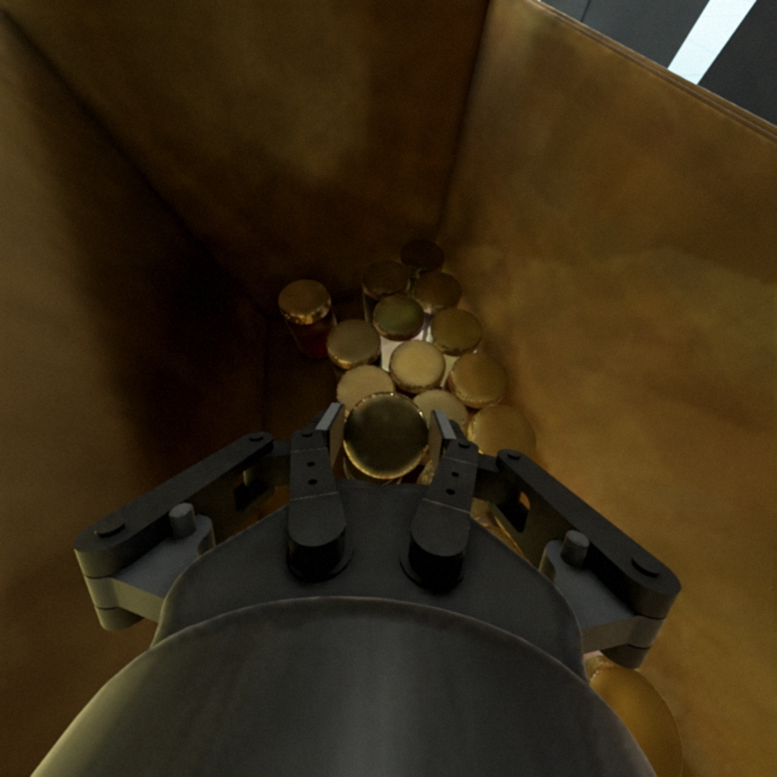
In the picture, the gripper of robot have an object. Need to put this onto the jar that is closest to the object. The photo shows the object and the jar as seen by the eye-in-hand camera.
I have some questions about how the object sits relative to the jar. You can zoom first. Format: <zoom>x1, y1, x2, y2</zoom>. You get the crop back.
<zoom>270, 350, 430, 510</zoom>
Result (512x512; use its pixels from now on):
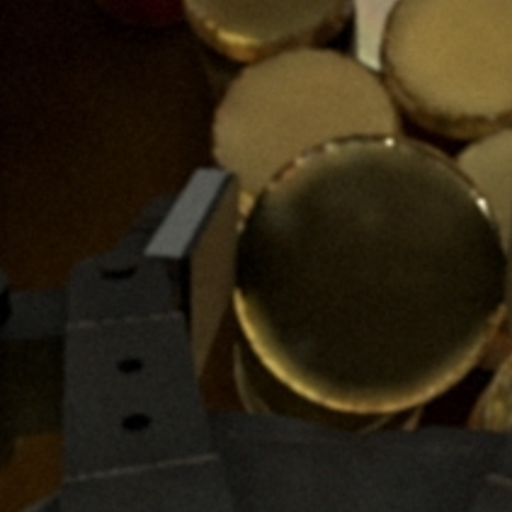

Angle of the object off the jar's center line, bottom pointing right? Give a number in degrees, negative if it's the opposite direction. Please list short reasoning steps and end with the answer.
Bottom at (370, 267)
10 mm back along its center line: (370, 273)
If it were straight, that would be at (370, 250)
The difference has a component of 0.3 px left
At about 5.54 px/mm, that's 0.3 / 5.54 = 0.1 mm
Its upper end leans asin(0.1 / 10) = 1° that way, so its bottom points right
So: 1

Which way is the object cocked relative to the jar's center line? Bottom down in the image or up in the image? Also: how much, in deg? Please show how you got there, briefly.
Bottom at (370, 267)
10 mm back along its center line: (370, 273)
If it were straight, that would be at (370, 250)
The difference has a component of 21.6 px down in the image
At about 5.36 px/mm, that's 21.6 / 5.36 = 4.0 mm
Its upper end leans asin(4.0 / 10) = 24° that way, so its bottom points up in the image
So: 24° up

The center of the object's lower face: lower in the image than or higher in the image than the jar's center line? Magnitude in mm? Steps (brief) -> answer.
Bottom at (370, 267), jar at (330, 333)
Gap along the axis ≈ 43.6 mm
Pushed straight on, it lands at (371, 321)
Its miss has a component of 12.9 px up in the image
Scale that way ≈ 4.26 px/mm
Offset = 12.9 / 4.26 = 3.0 mm
So: 3.0 mm higher

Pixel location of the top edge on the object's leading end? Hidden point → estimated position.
(370, 133)

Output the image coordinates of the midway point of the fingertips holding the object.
(373, 241)

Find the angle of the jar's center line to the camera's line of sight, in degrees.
13

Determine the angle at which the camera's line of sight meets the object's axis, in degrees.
7

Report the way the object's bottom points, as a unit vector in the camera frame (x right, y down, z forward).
[0.00, 0.04, 1.00]

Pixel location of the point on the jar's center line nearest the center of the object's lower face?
(320, 282)
